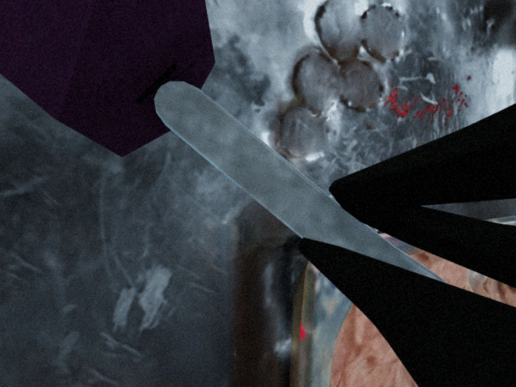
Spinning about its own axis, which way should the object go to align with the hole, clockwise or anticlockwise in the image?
It should go clockwise.
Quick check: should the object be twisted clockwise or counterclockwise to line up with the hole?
clockwise
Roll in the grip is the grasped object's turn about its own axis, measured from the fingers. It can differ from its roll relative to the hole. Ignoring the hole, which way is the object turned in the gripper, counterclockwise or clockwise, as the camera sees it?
It's turned counterclockwise in the gripper.
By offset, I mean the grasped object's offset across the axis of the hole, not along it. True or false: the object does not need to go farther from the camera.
True
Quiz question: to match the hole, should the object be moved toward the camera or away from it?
Toward it
